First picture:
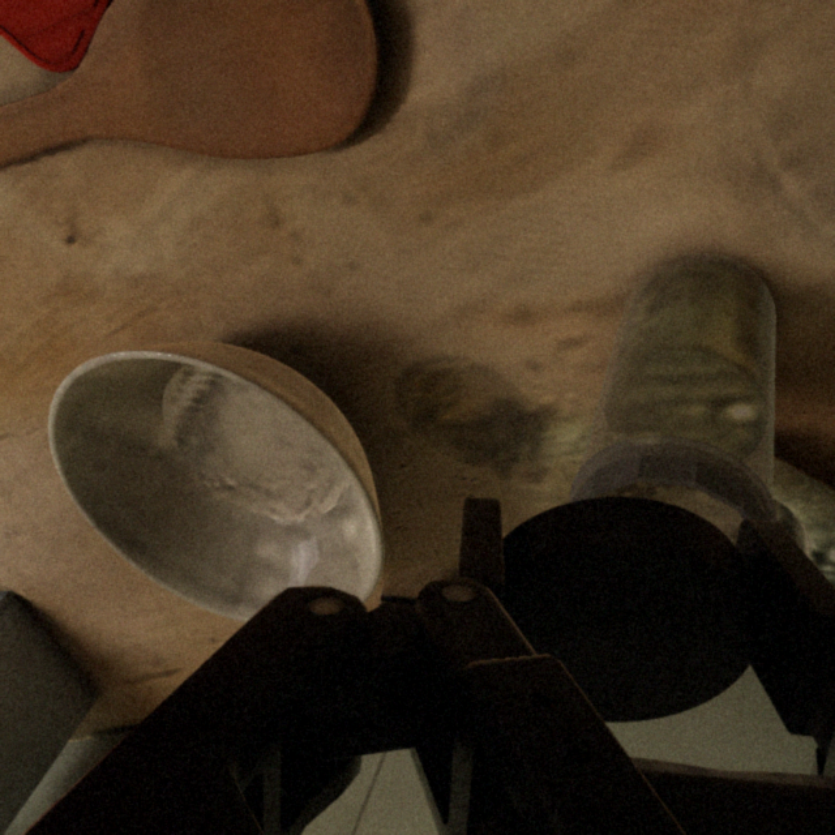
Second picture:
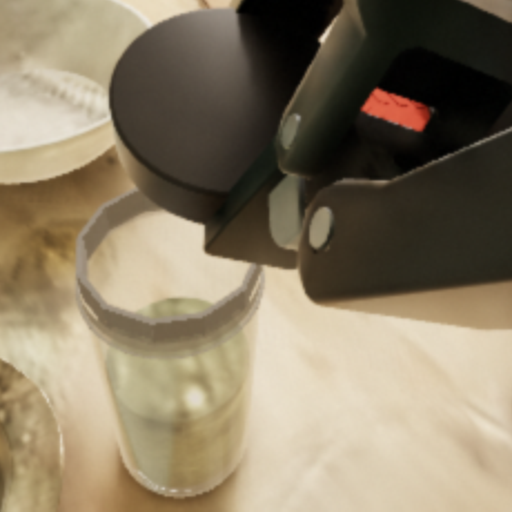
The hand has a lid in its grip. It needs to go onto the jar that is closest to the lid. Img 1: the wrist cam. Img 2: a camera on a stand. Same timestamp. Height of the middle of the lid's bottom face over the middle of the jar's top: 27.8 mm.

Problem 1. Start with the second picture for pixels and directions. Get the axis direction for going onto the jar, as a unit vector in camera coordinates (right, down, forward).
[-0.08, 0.70, 0.71]
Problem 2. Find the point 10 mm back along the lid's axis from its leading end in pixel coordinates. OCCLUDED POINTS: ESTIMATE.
[234, 99]
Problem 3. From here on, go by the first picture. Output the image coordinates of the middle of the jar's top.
[663, 551]
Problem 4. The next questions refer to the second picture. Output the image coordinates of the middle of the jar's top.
[169, 244]
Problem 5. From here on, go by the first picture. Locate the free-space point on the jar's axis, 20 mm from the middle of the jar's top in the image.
[654, 619]
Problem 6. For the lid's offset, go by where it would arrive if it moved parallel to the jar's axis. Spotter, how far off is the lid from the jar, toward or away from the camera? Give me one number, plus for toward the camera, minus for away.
+15.1 mm
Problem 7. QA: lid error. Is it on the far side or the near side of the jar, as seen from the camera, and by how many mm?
Near side, 15.1 mm
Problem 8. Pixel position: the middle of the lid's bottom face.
[610, 591]
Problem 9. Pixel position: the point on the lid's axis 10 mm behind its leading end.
[615, 633]
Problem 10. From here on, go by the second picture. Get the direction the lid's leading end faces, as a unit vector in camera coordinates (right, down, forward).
[-0.12, 0.52, 0.84]
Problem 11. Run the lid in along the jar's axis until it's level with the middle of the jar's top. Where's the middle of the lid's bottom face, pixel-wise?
[229, 213]
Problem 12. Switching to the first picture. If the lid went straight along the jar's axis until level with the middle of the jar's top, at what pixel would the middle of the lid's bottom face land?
[627, 496]
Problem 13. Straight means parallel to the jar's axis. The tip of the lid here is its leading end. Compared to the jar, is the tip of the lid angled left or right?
Left.
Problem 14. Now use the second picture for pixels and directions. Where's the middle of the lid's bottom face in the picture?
[231, 128]
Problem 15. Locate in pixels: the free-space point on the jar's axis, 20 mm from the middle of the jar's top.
[164, 185]
